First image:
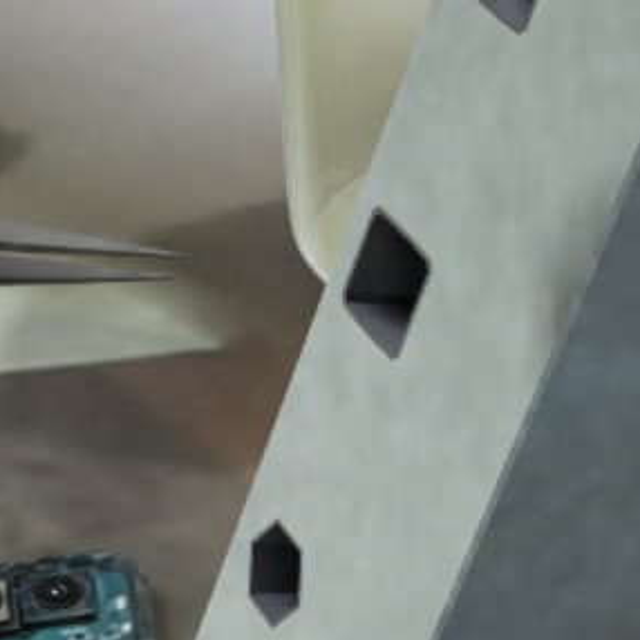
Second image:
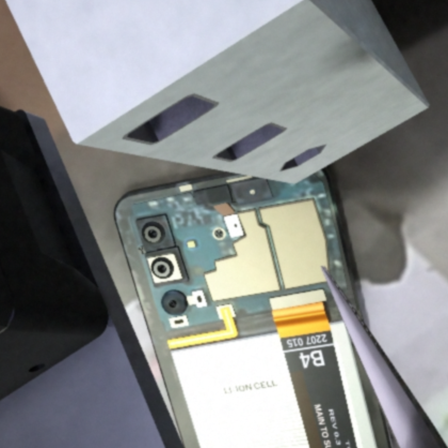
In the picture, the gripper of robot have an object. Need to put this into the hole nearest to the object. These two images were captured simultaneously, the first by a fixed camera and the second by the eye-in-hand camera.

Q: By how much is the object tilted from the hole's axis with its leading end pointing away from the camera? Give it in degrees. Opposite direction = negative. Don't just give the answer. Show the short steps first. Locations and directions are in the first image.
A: Leading end at (176, 266)
10 mm back along its center line: (100, 260)
If it were straight, that would be at (98, 261)
The difference has a component of 2.0 px towards the camera
At about 4.39 px/mm, that's 2.0 / 4.39 = 0.5 mm
Its tail end leans asin(0.5 / 10) = 3° that way, so its leading end points away from the camera
Answer: +3

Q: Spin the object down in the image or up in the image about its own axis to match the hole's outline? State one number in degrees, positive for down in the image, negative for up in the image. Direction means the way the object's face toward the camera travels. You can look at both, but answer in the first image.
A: -6

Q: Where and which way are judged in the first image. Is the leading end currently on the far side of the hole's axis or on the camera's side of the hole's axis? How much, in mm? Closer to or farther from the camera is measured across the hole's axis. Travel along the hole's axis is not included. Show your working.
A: The first image: leading end at (176, 266), hole at (385, 282)
The second image: leading end at (322, 266), hole at (250, 143)
Let g be the gap along the axis, d the offset away from the first image's camera, and s the offset downward in the first image
s ≈ -0.3 mm
In the first image it looks 23.7 mm out along the axis: 0.82 g + 0.57 d = 23.7
In the second image it looks 1.7 mm across the axis (right is positive): -0.74 d + 0.67 s = 1.7
Solving: g = 30.7 mm, d = -2.6 mm
Answer: Camera's side, 2.6 mm
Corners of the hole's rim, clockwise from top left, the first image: (377, 208), (430, 264), (394, 358), (342, 300)
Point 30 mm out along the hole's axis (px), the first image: (169, 269)
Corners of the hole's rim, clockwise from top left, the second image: (213, 156), (267, 123), (285, 130), (234, 160)
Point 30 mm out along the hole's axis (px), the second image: (314, 267)
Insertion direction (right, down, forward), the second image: [-0.44, -0.88, 0.17]
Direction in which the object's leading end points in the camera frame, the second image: [-0.46, -0.86, 0.21]
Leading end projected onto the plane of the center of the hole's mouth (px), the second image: (256, 137)
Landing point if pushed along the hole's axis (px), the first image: (398, 281)

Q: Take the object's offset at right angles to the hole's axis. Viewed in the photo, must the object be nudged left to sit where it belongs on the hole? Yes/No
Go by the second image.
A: Yes

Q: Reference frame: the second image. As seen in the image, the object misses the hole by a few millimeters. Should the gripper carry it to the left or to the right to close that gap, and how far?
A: To the left, 1.7 mm
